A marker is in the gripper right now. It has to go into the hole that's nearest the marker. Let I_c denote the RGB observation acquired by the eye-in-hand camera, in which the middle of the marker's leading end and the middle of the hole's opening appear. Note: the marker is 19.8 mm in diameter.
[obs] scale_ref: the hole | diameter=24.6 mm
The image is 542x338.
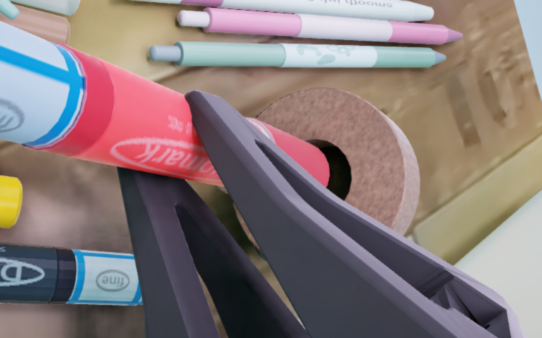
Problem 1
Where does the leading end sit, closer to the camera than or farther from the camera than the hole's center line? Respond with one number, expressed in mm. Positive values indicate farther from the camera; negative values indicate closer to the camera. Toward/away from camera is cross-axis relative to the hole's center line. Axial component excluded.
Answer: 4

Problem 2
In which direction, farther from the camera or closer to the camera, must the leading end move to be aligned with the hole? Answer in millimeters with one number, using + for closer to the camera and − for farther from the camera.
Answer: 4

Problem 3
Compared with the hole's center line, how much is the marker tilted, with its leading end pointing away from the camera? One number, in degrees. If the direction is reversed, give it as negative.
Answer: 1

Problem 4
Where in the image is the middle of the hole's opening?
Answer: (313,178)

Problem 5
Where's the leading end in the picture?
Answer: (299,174)

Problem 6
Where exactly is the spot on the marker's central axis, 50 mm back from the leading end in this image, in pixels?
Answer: (228,152)

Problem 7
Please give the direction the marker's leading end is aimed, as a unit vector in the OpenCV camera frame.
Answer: [0.38, 0.11, 0.92]

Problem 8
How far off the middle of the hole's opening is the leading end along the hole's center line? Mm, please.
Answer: 2 mm

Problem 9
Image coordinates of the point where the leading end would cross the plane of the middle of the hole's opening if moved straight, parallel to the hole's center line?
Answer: (302,174)
